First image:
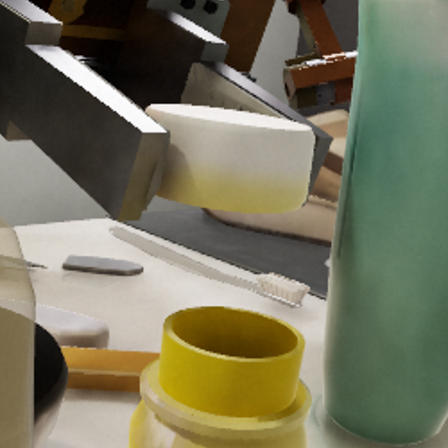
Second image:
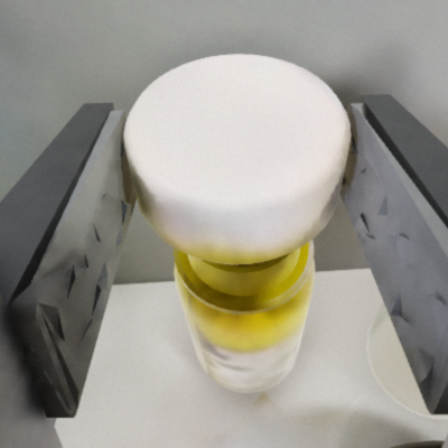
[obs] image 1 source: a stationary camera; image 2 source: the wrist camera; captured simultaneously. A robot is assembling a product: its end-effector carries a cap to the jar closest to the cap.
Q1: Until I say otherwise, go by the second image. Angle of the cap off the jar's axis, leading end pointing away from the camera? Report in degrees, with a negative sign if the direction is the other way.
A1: -2
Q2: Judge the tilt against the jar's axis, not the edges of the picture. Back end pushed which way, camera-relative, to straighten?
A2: Toward the camera.
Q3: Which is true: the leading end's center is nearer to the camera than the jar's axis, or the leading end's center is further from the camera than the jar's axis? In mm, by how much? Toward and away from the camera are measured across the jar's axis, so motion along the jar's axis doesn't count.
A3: nearer, 9.3 mm
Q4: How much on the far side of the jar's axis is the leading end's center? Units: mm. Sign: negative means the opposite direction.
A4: -9.3
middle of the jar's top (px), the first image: [234, 331]
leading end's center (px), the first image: [219, 191]
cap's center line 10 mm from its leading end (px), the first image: [227, 137]
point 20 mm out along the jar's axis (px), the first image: [250, 223]
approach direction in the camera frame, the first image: [-0.12, 0.95, 0.29]
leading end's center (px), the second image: [236, 182]
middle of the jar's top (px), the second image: [241, 217]
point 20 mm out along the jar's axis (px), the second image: [239, 154]
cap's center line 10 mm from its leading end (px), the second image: [236, 135]
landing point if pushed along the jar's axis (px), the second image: [240, 256]
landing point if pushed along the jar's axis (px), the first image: [204, 313]
